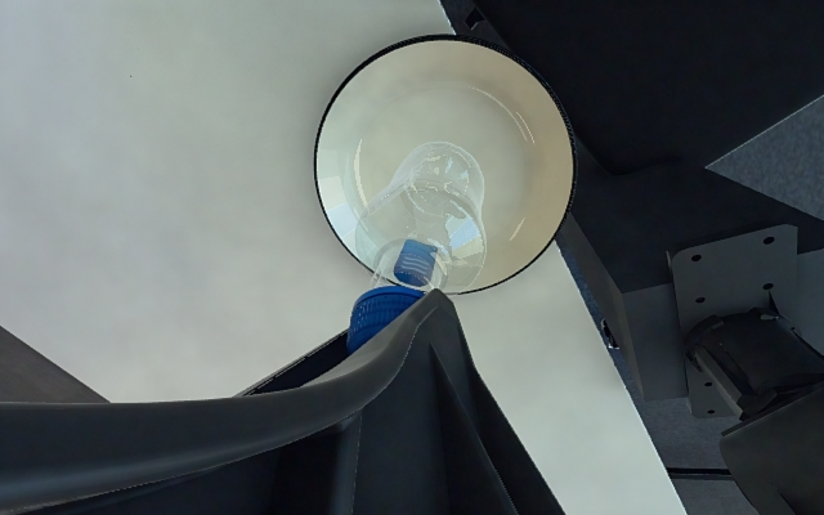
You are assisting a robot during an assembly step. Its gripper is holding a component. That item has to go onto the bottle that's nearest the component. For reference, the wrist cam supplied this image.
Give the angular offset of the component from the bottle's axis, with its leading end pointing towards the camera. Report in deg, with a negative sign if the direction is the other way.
+9

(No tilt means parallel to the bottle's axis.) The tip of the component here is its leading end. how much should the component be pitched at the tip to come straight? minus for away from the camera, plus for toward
-9°

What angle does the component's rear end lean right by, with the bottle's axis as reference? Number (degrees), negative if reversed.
+12

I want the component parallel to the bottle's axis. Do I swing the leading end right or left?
right

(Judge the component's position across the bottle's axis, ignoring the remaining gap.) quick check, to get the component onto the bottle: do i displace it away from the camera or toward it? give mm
toward the camera, 3 mm

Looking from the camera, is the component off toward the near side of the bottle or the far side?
Far side
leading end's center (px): x=396, y=314
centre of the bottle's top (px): x=401, y=296
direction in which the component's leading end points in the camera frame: [0.02, -0.68, 0.73]
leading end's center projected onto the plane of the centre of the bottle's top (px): x=400, y=302
